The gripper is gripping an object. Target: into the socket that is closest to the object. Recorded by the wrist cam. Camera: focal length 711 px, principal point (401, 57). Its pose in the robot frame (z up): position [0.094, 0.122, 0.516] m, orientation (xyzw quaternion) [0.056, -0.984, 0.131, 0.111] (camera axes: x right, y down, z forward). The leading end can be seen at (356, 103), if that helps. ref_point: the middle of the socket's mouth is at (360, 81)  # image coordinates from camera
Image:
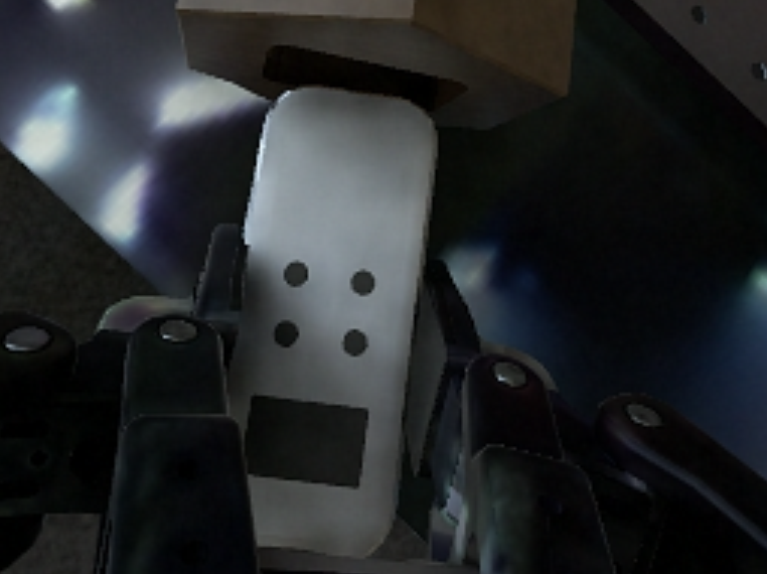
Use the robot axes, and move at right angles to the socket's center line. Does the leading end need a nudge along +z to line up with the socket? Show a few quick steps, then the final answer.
Move right ≈ 0.0 mm, along [-0.99, 0.07, 0.14]
Move farther from the camera ≈ -10.8 mm, along [-0.14, 0.01, -0.99]
z: 0.0 × 0.14 + -10.8 × -0.99 = 10.7 mm
Answer: yes
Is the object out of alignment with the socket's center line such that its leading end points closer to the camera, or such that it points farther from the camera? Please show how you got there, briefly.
If it were straight, the object would be seen about 78° from end-on
It's seen about 76° from end-on
Its back end leans 78 - 76 = 2° closer to the camera, so its leading end points farther from the camera
Answer: farther
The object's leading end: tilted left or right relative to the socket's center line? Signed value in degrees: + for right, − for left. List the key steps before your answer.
Leading end at (356, 103)
50 mm back along its center line: (318, 356)
If it were straight, that would be at (312, 354)
The difference has a component of 5.9 px right
At about 5.25 px/mm, that's 5.9 / 5.25 = 1.1 mm
Its back end leans asin(1.1 / 50) = 1° that way, so its leading end points left
Answer: -1
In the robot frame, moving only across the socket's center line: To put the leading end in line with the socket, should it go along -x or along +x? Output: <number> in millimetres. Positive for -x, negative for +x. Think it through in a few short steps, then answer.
Move right ≈ 0.0 mm, along [-0.99, 0.07, 0.14]
Move farther from the camera ≈ -10.8 mm, along [-0.14, 0.01, -0.99]
x: 0.0 × -0.99 + -10.8 × -0.14 = 1.5 mm
Answer: -1.5
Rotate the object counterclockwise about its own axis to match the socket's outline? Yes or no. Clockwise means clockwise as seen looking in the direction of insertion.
no
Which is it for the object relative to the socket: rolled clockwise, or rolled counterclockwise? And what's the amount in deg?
9 deg counterclockwise
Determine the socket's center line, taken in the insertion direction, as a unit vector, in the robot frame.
[-0.07, -1.00, 0.00]
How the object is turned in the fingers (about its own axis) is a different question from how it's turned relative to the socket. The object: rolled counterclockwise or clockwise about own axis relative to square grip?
counterclockwise
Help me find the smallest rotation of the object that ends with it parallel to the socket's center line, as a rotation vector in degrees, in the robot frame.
[-2, 0, -1]
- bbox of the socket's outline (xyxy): [260, 40, 476, 113]
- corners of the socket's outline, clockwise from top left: (269, 40), (476, 85), (429, 113), (260, 79)
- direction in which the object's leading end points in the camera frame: [0.13, -0.94, 0.31]
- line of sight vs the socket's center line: 76 deg
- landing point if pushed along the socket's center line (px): (357, 94)
